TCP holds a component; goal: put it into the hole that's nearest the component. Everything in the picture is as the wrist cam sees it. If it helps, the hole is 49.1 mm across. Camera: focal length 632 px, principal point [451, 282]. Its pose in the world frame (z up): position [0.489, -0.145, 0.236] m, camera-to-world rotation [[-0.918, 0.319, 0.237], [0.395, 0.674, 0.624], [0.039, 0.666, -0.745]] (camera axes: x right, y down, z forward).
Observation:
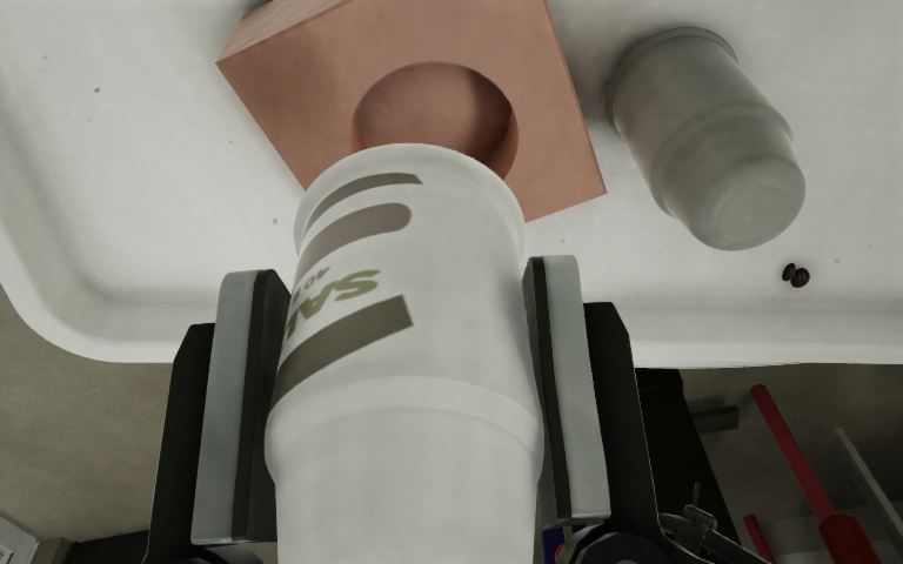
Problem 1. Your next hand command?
Shift the component 5.9 mm right and 16.3 mm away from the camera. Then guide it straight in.
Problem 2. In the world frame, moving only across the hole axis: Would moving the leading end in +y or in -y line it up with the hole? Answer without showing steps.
+y
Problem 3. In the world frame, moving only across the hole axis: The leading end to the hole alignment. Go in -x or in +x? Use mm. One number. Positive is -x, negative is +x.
-1.3
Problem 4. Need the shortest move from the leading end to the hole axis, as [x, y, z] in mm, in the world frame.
[1.3, 17.3, 0.0]
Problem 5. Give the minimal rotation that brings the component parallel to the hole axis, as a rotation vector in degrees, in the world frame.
[2, -1, 0]
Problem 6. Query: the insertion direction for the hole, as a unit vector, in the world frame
[0.00, 0.00, -1.00]
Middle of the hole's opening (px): [434, 143]
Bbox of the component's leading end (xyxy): [297, 139, 521, 314]
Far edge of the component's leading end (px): [413, 314]
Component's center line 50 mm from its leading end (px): [408, 465]
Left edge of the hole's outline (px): [349, 144]
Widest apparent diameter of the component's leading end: 224 px
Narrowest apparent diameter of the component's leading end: 174 px
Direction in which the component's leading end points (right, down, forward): [-0.04, -0.69, 0.72]
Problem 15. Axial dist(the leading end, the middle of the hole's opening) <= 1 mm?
No
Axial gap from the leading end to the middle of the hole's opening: 65.7 mm
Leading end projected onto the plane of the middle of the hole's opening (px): [413, 90]
